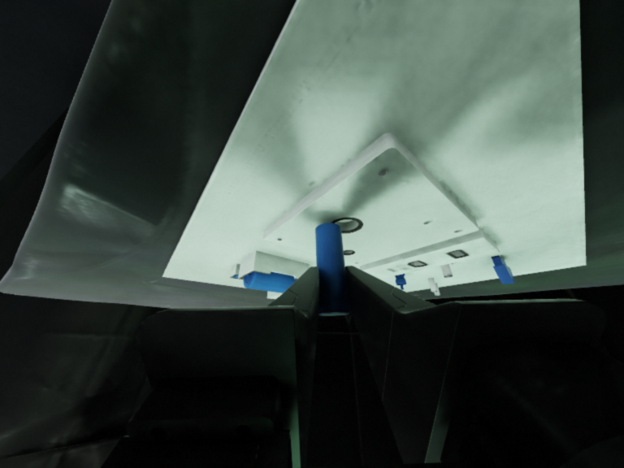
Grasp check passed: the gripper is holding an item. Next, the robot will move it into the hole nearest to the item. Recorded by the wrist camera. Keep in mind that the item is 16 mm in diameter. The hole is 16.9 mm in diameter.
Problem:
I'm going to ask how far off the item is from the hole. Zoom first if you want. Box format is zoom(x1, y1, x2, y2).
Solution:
zoom(270, 180, 420, 330)
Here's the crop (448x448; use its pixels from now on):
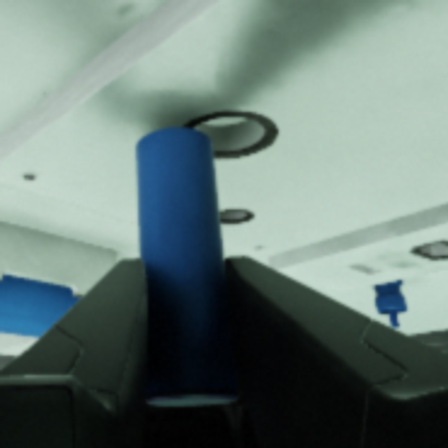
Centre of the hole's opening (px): (226, 137)
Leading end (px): (173, 145)
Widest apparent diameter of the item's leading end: 77 px
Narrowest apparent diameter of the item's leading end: 36 px
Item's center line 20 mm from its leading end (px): (180, 237)
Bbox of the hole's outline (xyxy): [188, 117, 265, 154]
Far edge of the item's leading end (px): (176, 161)
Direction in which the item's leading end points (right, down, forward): [-0.02, -0.89, 0.45]
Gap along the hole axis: 6 mm
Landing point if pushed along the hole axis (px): (172, 119)
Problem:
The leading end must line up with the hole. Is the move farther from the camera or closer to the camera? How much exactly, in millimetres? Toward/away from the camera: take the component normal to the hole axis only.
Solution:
9 mm farther
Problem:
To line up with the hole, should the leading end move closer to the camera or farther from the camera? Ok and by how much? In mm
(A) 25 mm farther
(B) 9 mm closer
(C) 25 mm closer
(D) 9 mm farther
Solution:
D
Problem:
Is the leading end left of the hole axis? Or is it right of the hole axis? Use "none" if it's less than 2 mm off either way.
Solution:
Left
